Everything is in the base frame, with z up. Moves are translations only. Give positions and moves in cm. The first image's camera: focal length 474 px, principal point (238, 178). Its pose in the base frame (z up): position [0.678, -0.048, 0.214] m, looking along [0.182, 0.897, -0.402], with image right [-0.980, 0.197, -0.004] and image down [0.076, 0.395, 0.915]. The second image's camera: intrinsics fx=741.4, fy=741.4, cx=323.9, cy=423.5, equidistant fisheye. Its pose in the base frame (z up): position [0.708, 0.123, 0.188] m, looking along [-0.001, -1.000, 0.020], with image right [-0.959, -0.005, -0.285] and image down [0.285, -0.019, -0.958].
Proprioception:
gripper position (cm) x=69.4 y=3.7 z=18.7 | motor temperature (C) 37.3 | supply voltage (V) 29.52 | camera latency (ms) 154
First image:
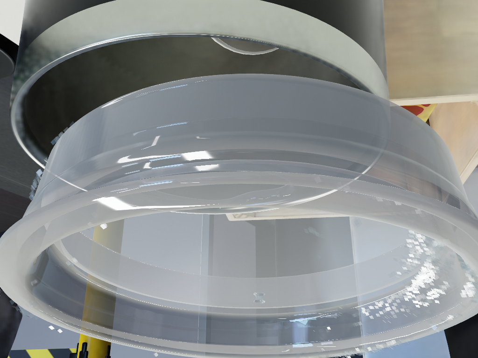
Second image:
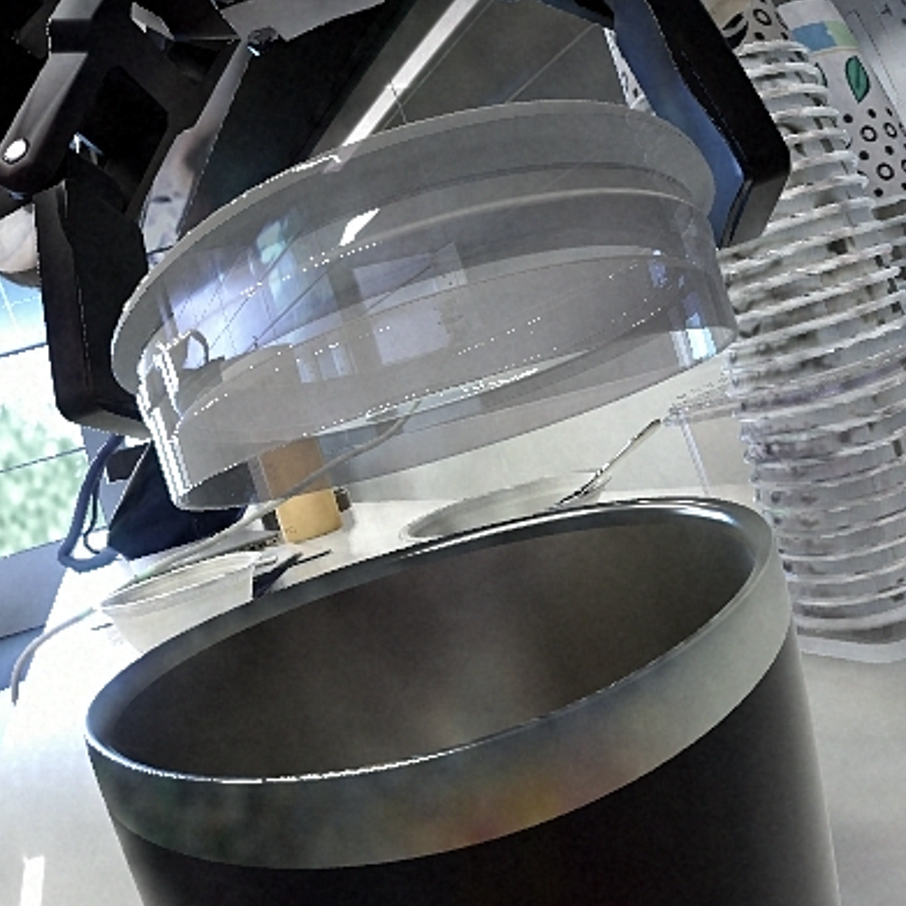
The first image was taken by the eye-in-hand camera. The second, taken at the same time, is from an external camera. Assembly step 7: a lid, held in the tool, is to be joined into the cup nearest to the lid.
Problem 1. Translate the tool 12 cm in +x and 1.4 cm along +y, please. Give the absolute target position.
x=81.4 y=5.1 z=18.7

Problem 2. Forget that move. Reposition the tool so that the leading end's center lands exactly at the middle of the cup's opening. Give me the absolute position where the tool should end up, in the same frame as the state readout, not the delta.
x=70.5 y=4.6 z=17.0
